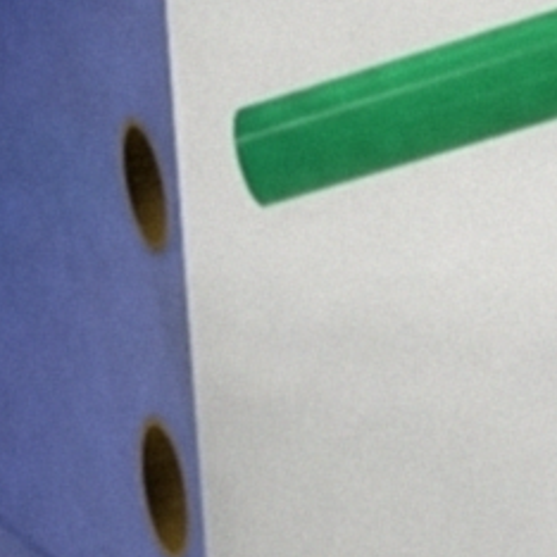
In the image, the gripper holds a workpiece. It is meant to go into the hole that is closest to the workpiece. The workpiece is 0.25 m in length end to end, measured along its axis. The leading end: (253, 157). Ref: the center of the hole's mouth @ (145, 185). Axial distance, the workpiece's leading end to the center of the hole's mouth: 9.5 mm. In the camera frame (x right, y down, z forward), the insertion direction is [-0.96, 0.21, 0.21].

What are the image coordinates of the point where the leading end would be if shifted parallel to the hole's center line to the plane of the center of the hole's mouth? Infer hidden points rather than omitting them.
(144, 183)

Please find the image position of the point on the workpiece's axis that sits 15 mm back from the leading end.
(425, 107)

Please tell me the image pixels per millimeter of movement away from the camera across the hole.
3.6

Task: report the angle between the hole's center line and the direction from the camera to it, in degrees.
73.0°

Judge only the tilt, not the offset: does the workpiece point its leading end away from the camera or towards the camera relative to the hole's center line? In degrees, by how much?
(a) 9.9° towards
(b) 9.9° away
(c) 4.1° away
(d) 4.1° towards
c

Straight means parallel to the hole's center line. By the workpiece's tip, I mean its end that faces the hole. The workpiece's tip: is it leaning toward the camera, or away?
away
